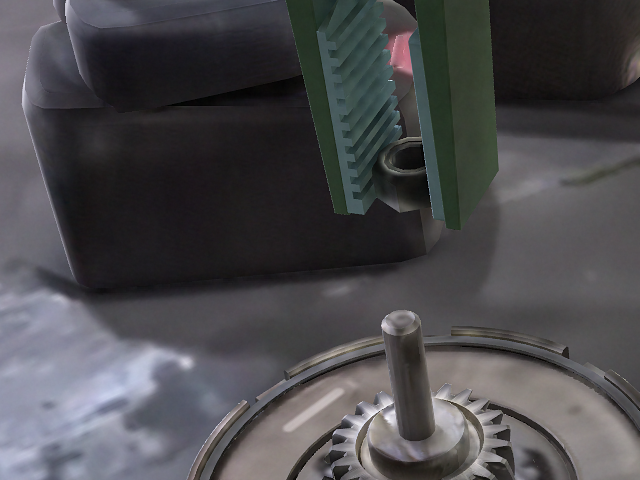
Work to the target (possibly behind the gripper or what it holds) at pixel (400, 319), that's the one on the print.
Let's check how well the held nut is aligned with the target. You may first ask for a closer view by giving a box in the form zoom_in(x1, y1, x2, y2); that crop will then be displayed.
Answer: zoom_in(310, 90, 550, 330)
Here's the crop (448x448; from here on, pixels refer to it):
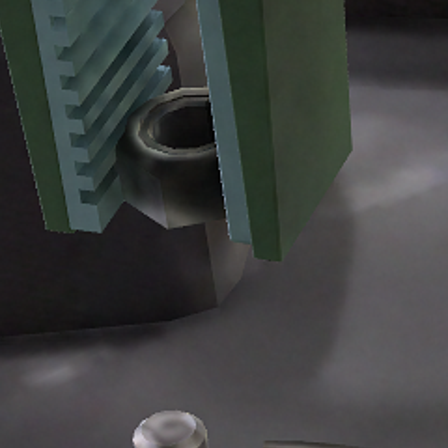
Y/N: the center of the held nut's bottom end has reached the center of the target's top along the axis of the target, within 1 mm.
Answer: no
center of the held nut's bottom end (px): [198, 182]
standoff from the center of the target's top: 33.9 mm
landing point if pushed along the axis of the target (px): [229, 401]
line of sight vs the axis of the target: 51 deg
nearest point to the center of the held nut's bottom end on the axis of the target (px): [134, 208]
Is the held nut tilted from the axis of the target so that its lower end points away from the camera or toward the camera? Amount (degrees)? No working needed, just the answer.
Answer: toward, 1 deg
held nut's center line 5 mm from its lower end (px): [193, 147]
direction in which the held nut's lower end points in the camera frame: [0.15, 0.80, 0.58]
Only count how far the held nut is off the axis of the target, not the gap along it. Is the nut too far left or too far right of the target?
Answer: right
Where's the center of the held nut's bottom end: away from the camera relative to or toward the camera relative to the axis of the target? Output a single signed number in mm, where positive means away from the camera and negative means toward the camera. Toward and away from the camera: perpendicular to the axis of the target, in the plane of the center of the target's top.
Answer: 3.5
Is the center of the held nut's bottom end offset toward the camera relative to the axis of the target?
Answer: no
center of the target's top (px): [168, 428]
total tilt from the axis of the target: 1 deg
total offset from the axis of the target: 8.7 mm
